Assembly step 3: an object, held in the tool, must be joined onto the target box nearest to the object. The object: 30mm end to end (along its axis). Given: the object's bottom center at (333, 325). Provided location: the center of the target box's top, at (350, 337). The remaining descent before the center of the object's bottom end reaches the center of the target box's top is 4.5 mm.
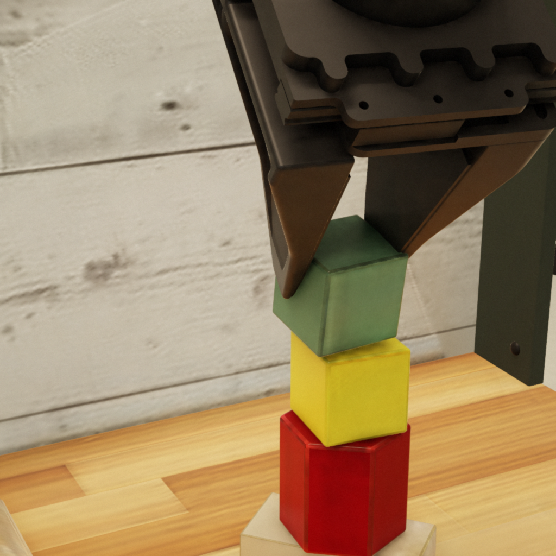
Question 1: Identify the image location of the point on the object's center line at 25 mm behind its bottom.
(341, 255)
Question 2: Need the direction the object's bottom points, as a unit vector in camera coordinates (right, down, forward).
[-0.08, 0.86, 0.50]
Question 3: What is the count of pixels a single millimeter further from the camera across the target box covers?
1.3
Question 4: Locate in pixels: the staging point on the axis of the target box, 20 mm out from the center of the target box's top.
(352, 278)
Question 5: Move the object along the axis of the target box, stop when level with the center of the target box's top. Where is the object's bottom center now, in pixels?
(333, 338)
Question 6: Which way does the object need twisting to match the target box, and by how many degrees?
Clockwise, 9°
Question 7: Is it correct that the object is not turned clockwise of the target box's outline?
Yes
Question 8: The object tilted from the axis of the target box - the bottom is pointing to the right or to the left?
Left
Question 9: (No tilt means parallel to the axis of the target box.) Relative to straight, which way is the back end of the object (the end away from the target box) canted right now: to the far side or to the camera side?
Camera side
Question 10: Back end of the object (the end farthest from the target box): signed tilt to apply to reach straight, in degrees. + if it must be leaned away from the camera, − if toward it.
9°
